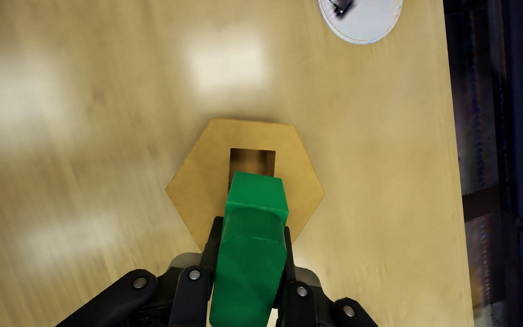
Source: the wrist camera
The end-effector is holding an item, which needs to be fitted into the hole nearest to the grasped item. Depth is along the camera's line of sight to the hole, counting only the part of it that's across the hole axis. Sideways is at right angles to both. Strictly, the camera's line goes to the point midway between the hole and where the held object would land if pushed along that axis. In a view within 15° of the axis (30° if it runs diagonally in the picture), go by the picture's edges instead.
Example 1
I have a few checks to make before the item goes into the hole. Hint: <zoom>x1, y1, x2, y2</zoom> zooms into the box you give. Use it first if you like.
<zoom>150, 67, 410, 327</zoom>
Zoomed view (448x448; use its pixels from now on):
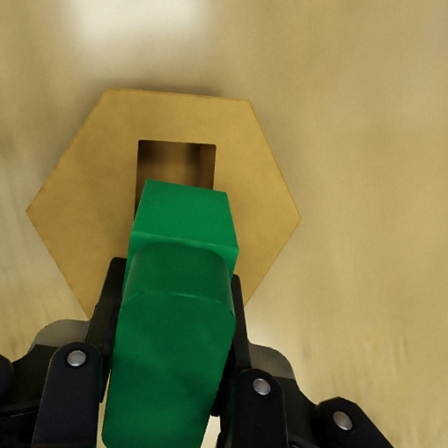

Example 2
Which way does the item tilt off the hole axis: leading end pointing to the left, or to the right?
right

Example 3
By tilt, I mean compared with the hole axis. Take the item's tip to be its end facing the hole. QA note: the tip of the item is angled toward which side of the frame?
Right

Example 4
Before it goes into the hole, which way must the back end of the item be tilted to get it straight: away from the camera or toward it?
The back end must be tilted 10.4° toward the camera.

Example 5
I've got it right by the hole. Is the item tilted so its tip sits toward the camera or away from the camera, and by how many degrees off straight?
Tip toward the camera, 10.4°

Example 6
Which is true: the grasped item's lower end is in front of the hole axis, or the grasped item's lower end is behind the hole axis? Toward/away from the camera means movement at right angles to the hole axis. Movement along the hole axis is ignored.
behind

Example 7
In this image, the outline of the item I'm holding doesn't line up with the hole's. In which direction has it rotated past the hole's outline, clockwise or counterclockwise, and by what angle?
Clockwise, 5.1°.

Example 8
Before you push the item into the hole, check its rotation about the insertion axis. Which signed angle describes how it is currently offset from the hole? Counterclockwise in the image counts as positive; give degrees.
-5.1°
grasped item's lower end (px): (173, 255)
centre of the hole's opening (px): (173, 215)
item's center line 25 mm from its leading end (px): (170, 297)
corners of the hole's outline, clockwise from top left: (138, 139), (216, 144), (205, 286), (130, 287)
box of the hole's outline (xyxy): [130, 139, 216, 287]
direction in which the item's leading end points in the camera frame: [0.00, -0.36, 0.93]
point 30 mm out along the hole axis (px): (183, 234)
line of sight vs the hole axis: 15.3°
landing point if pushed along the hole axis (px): (168, 241)
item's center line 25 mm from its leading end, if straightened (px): (182, 280)
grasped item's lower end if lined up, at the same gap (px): (179, 226)
